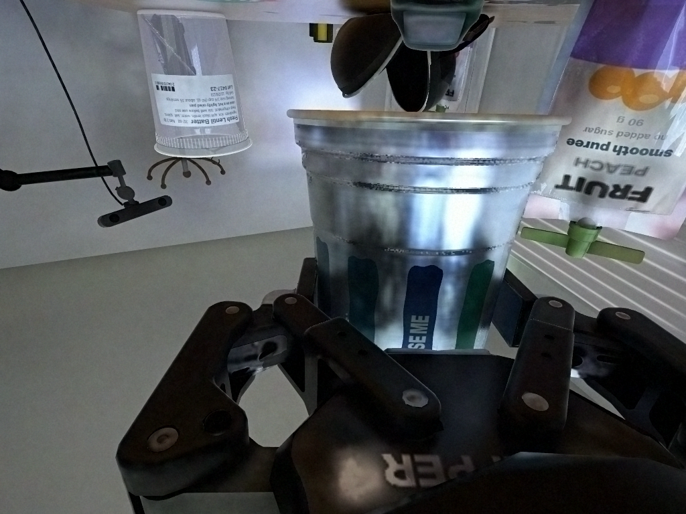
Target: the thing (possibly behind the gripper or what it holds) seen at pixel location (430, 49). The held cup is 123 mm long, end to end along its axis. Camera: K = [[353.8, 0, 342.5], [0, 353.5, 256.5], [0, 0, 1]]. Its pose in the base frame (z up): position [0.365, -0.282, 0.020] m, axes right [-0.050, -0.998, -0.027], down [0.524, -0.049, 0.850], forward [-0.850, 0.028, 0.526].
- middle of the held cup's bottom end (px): [419, 111]
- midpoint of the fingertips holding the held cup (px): [396, 270]
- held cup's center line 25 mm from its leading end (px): [413, 180]
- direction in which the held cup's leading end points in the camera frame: [0.02, -0.92, -0.38]
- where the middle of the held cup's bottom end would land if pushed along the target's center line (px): [428, 49]

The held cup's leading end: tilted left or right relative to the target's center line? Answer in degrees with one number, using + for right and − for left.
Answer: -2

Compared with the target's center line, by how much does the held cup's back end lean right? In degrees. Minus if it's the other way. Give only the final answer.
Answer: 2

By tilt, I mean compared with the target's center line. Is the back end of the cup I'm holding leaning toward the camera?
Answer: Yes.

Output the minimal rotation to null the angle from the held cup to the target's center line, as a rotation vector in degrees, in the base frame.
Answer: [-1, -9, 0]

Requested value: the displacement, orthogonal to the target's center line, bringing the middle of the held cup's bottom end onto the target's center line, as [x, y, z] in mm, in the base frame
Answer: [-4.5, -1.5, 0.0]

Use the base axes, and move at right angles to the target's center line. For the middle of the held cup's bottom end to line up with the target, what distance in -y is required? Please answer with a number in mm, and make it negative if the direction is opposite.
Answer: 2
